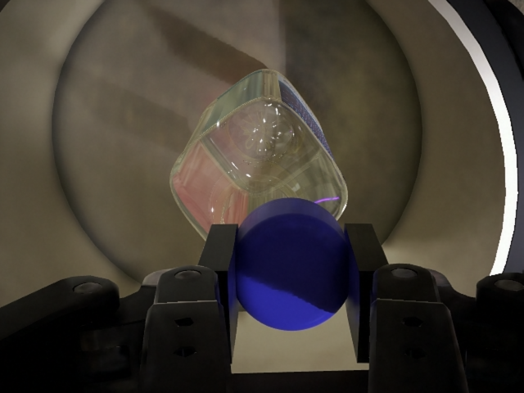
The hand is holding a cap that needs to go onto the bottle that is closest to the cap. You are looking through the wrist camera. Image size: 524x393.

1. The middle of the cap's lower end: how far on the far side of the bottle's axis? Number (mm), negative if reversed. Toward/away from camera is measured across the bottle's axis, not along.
-6.9
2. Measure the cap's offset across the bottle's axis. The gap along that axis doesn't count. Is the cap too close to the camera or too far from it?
Too close
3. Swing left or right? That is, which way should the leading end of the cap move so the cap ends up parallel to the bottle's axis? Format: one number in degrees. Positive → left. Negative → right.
0
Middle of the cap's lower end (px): (289, 252)
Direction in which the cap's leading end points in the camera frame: [0.01, -0.22, 0.97]
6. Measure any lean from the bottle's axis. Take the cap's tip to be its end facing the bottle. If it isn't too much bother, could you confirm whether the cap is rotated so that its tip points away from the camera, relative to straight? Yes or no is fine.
Yes
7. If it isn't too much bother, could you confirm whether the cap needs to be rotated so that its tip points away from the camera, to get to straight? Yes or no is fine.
No
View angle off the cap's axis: 18°
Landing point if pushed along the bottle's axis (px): (285, 211)
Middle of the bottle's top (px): (257, 232)
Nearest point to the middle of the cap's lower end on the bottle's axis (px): (256, 276)
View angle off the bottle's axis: 21°
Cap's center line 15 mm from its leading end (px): (291, 271)
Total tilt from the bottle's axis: 5°
